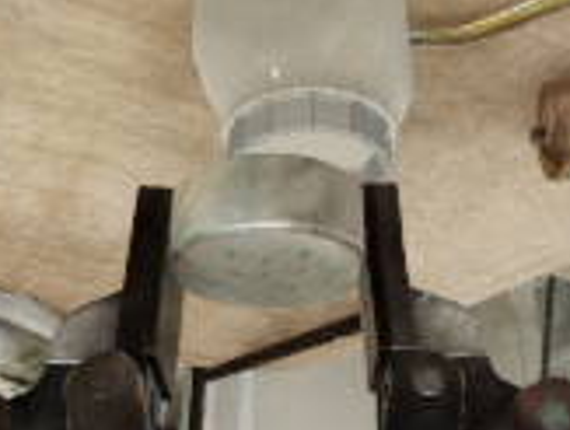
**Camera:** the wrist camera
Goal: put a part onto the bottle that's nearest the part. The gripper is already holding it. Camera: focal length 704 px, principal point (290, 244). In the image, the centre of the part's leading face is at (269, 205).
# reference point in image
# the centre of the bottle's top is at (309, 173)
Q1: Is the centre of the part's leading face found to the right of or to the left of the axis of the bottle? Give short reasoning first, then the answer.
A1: Leading end at (269, 205), bottle at (309, 173)
Gap along the axis ≈ 7.9 mm
Pushed straight on, it lands at (269, 173)
Its miss has a component of 40.0 px left
Scale that way ≈ 4.68 px/mm
Offset = 40.0 / 4.68 = 8.5 mm
Answer: left
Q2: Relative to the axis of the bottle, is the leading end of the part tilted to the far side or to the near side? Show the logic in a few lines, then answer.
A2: Leading end at (269, 205)
10 mm back along its center line: (269, 248)
If it were straight, that would be at (268, 249)
The difference has a component of 0.8 px to the near side
At about 2.11 px/mm, that's 0.8 / 2.11 = 0.4 mm
Its tail end leans asin(0.4 / 10) = 2° that way, so its leading end points to the far side
Answer: far side
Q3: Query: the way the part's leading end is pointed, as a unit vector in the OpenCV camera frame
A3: [-0.02, -0.88, 0.47]
